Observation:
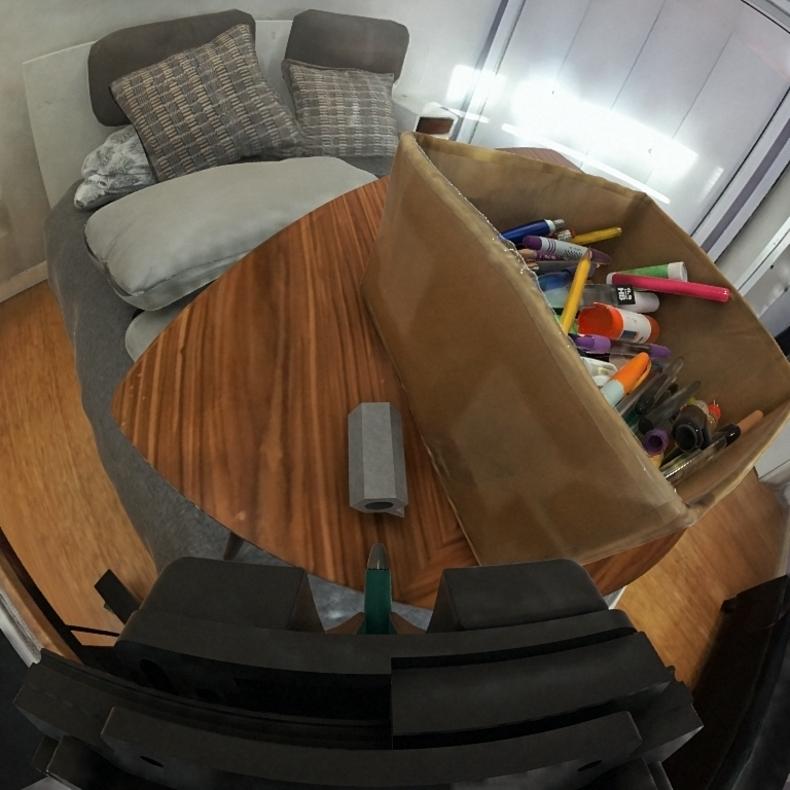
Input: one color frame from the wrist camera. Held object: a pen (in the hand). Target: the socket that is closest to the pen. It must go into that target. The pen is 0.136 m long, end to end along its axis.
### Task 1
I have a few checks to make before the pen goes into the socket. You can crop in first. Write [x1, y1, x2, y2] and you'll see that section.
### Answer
[270, 450, 480, 660]
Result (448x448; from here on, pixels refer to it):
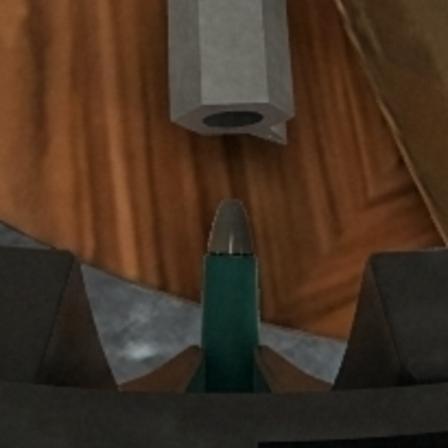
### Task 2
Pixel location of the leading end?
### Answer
[231, 199]
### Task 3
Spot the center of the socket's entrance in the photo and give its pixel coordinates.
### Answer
[232, 119]
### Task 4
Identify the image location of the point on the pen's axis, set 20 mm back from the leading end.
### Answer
[230, 304]
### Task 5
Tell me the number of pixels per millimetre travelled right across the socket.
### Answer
5.2
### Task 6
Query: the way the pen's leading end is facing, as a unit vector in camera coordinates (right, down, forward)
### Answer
[0.00, -0.91, 0.41]
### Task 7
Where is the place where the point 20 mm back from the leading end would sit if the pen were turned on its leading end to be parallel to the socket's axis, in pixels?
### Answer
[237, 304]
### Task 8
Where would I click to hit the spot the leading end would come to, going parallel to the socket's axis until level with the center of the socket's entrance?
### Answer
[227, 122]
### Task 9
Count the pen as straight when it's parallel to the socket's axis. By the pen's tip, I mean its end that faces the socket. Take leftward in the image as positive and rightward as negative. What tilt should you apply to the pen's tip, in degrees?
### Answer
4°
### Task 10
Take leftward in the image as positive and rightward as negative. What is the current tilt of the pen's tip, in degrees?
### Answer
-4°
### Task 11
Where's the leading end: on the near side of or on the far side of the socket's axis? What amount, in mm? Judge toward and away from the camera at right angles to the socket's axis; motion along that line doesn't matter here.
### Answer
2 mm to the far side
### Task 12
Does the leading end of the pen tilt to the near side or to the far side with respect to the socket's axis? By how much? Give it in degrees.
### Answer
9° to the near side
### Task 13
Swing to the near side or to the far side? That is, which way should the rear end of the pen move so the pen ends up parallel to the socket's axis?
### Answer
near side
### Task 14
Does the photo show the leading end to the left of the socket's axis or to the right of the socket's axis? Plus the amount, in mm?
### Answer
1 mm left
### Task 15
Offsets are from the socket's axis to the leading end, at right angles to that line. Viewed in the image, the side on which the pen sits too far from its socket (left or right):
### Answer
Left
